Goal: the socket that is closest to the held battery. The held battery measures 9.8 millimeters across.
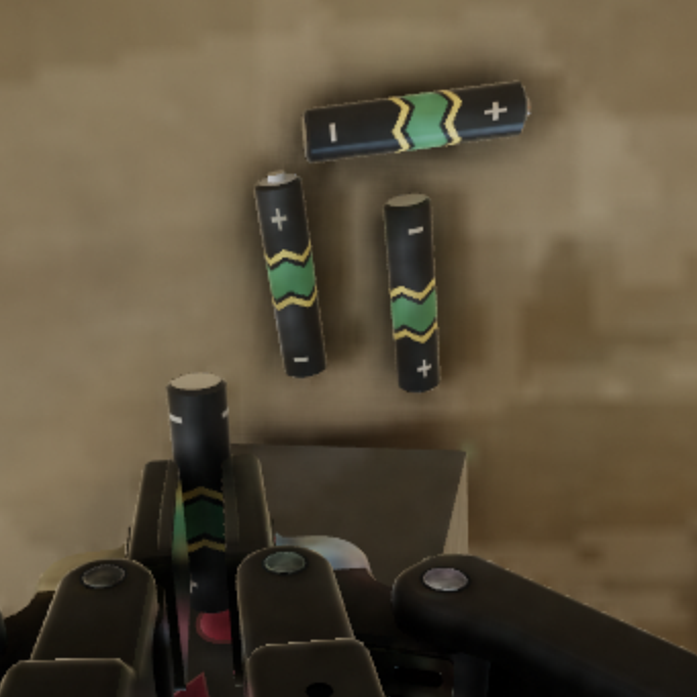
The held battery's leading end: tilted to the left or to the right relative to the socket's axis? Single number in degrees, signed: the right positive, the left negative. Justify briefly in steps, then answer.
Leading end at (214, 606)
30 mm back along its center line: (202, 458)
If it were straight, that would be at (180, 470)
The difference has a component of 24.1 px to the right
At about 6.05 px/mm, that's 24.1 / 6.05 = 4.0 mm
Its tail end leans asin(4.0 / 30) = 8° that way, so its leading end points to the left
Answer: -8
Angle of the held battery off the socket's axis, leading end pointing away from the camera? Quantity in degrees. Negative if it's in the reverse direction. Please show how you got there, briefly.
Leading end at (214, 606)
30 mm back along its center line: (202, 458)
If it were straight, that would be at (180, 470)
The difference has a component of 9.0 px further from the camera
At about 3.07 px/mm, that's 9.0 / 3.07 = 2.9 mm
Its tail end leans asin(2.9 / 30) = 6° that way, so its leading end points nearer to the camera
Answer: -6
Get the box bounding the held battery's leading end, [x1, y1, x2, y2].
[191, 594, 237, 620]
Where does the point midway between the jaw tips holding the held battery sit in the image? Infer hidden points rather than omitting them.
(206, 508)
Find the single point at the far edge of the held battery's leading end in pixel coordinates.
(211, 594)
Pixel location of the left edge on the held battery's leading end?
(191, 610)
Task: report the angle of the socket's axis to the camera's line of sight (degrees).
49°
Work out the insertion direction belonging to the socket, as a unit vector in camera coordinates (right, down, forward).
[0.16, 0.81, 0.57]
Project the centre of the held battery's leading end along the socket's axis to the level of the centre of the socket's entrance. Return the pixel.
(216, 615)
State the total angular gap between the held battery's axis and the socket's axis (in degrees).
10°
